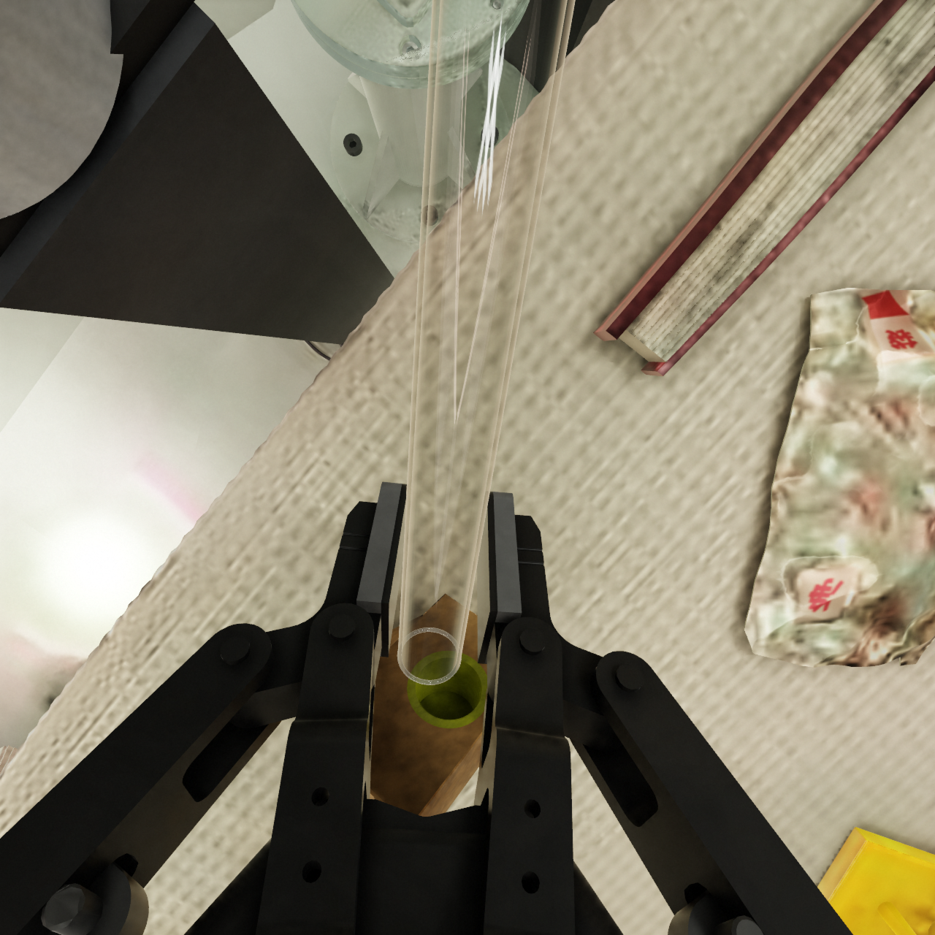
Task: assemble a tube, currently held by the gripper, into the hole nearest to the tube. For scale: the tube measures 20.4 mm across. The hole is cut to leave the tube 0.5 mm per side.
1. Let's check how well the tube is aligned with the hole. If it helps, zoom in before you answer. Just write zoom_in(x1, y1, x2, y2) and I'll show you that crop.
zoom_in(280, 420, 600, 740)
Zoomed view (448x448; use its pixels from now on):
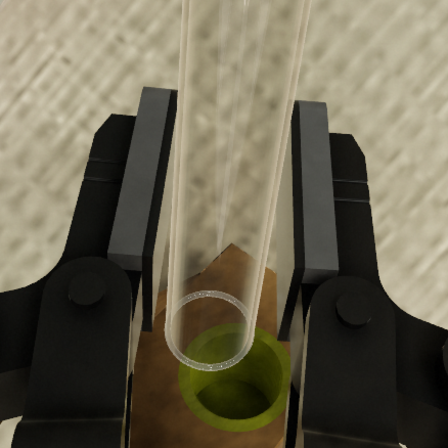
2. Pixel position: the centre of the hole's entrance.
[236, 374]
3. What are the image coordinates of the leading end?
[209, 330]
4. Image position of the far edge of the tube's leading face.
[214, 292]
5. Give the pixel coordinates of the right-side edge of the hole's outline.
[283, 378]
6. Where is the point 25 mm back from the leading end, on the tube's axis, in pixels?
[217, 260]
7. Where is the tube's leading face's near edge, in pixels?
[204, 371]
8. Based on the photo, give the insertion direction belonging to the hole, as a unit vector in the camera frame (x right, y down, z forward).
[-0.09, 0.78, 0.62]
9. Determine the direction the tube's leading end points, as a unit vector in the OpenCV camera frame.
[-0.11, 0.79, 0.61]
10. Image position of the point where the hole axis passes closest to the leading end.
[239, 354]
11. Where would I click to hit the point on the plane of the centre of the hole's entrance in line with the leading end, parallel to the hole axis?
[208, 350]
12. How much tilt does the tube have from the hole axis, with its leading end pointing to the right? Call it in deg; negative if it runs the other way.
-1.1
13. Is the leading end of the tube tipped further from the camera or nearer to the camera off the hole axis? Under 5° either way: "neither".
neither
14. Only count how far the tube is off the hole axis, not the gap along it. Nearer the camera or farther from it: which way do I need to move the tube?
Nearer the camera.
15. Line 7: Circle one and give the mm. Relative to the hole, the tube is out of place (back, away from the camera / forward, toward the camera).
Back, away from the camera, 5.2 mm
